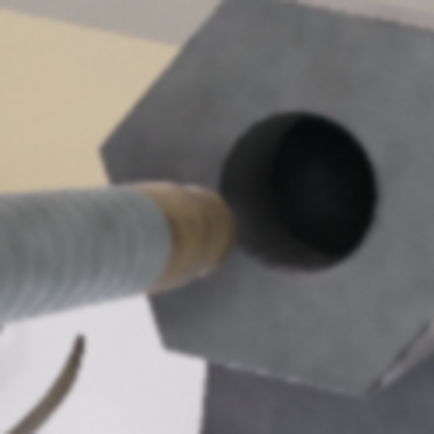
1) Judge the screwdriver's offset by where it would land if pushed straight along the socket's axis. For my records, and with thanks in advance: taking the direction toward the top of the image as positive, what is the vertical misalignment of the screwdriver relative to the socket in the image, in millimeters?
-1 mm

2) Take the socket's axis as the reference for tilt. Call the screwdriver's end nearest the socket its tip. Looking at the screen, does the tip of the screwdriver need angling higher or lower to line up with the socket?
Higher

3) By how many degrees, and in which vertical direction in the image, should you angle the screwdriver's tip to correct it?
2.5° up

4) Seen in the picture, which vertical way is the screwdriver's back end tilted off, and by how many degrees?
Up, 2.5°

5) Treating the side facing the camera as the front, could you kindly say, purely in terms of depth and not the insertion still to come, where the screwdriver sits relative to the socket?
Behind it

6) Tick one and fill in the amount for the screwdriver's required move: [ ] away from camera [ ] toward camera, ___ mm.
Toward camera, 7 mm
